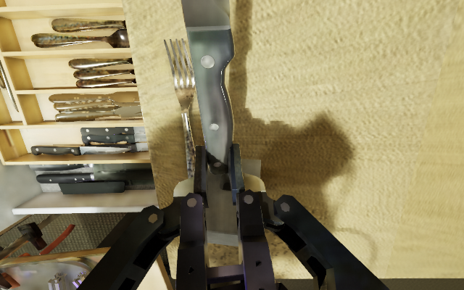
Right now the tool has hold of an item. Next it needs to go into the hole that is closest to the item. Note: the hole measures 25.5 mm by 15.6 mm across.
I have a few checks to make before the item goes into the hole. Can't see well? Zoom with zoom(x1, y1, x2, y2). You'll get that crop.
zoom(160, 80, 280, 200)
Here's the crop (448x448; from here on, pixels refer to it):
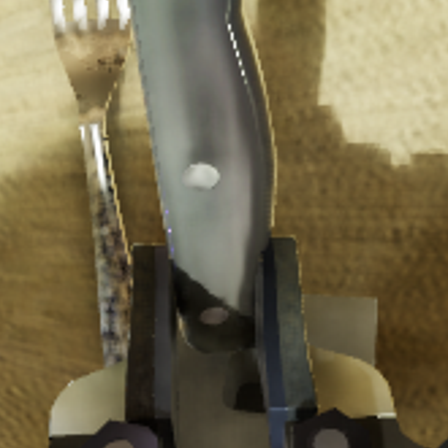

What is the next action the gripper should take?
Swing the item's back end 4° to the left, pivoting on its leading end. Turn it 15° clockwise, as seen from its back end. Move the item 9 mm to the right and 11 mm toward the viewer. Then slide it straight in.
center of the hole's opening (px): x=282, y=381
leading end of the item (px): x=232, y=334
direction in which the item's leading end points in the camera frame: [0.00, 0.64, 0.77]
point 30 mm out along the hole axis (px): x=272, y=306
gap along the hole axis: 5 mm
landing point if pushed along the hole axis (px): x=234, y=345
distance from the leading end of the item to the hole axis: 15 mm
